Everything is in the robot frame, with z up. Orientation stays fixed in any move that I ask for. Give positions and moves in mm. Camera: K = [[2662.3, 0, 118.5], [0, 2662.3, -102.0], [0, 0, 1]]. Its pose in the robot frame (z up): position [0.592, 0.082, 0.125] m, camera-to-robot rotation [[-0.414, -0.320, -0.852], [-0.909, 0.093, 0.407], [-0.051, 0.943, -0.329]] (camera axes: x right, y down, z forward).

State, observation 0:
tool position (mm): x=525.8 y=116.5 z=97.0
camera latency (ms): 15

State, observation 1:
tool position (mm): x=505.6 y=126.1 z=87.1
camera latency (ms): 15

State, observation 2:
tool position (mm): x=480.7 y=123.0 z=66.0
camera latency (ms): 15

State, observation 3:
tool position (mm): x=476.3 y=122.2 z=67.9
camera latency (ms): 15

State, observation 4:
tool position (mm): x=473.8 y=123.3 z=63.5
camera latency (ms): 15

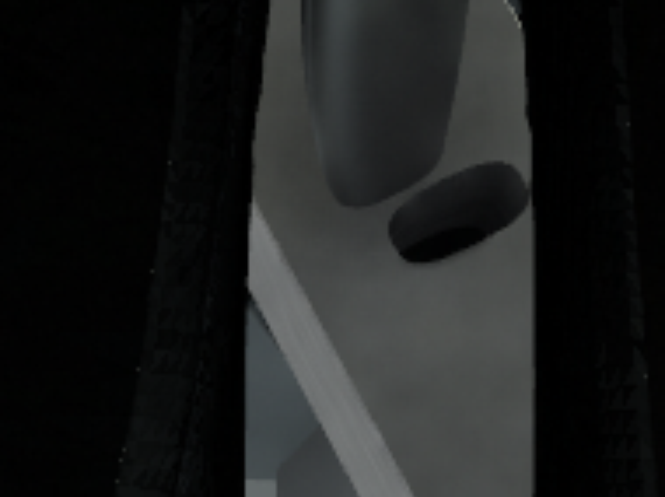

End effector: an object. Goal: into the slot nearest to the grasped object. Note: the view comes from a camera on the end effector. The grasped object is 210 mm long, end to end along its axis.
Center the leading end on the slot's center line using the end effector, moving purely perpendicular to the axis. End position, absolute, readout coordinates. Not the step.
x=471.2 y=117.3 z=65.5

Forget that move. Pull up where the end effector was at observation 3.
x=476.3 y=122.2 z=67.9

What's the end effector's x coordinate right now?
473.8 mm
